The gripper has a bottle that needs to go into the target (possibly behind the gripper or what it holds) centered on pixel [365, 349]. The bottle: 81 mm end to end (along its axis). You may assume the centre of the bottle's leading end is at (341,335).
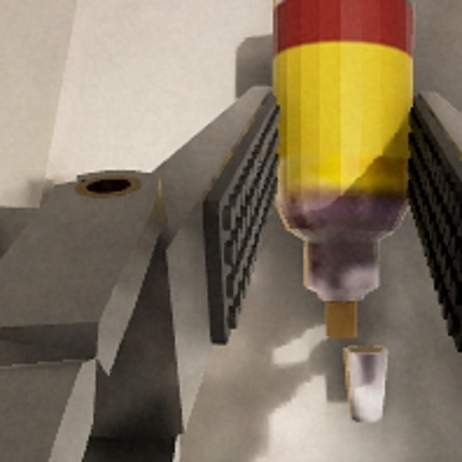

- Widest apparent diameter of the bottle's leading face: 31 px
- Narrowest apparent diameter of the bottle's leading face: 6 px
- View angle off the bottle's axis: 79°
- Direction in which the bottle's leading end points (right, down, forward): [-0.01, 1.00, 0.01]
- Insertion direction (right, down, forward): [0.00, 1.00, -0.01]
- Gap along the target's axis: 4 mm
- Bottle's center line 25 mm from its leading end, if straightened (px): (341,229)
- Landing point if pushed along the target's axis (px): (341,352)
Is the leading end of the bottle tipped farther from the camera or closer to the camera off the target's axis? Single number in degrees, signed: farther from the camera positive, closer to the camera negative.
1
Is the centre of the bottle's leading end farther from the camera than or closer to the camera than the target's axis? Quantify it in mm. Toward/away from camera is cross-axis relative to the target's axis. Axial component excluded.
Unclear from this view: somewhere between 5 mm closer and 7 mm farther. I'd look again from closer, or from another side.
